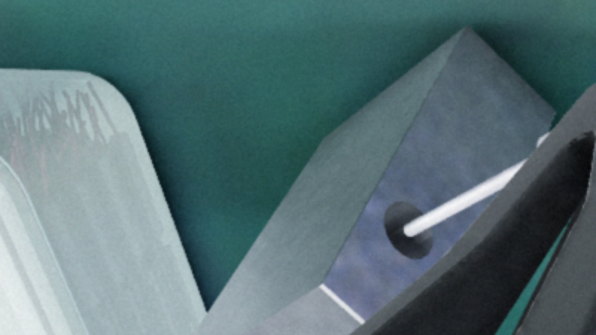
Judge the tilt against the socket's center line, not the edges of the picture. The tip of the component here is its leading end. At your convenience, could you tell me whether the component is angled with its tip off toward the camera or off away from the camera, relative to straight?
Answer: Away
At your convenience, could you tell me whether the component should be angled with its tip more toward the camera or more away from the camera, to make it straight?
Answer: Toward
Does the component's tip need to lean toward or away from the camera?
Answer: It needs to lean toward the camera.
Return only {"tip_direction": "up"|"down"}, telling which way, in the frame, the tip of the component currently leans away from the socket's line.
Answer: {"tip_direction": "up"}
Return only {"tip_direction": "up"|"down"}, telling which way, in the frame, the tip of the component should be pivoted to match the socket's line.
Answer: {"tip_direction": "down"}
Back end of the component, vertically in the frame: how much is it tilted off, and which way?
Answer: 2°, down
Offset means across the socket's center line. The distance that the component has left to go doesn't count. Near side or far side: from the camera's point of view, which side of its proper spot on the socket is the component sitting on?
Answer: Near side
